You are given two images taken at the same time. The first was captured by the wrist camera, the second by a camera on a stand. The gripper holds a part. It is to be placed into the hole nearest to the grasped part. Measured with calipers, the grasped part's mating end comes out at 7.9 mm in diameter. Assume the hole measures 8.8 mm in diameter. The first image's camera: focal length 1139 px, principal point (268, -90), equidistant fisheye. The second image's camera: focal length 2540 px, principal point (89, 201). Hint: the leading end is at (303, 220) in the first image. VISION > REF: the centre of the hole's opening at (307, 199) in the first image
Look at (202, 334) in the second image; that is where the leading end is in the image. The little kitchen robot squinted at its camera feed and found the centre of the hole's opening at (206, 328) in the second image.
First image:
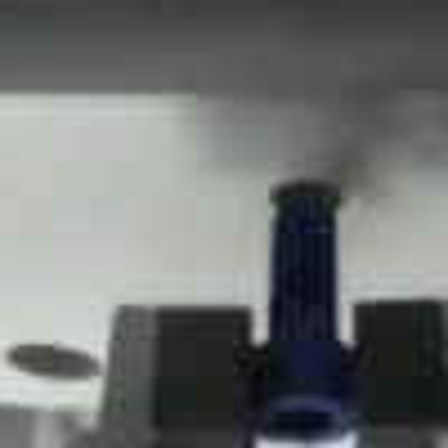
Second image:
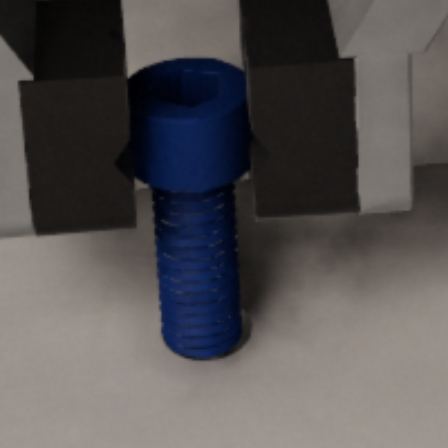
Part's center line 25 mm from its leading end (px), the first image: (303, 400)
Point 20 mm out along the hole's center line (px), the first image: (304, 352)
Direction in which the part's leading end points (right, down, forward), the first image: [0.02, -0.60, 0.80]
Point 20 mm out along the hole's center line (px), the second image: (192, 174)
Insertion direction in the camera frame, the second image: [0.10, 0.76, 0.64]
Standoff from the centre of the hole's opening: 2 mm
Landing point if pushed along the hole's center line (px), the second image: (203, 345)
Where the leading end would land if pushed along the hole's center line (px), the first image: (303, 209)

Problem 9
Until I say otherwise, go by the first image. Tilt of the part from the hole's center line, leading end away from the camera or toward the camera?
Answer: Away

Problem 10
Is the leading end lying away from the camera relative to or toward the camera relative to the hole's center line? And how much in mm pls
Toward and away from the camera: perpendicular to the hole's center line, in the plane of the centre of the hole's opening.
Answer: Away, 2 mm

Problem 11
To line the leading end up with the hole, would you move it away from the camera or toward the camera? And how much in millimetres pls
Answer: Toward, 2 mm
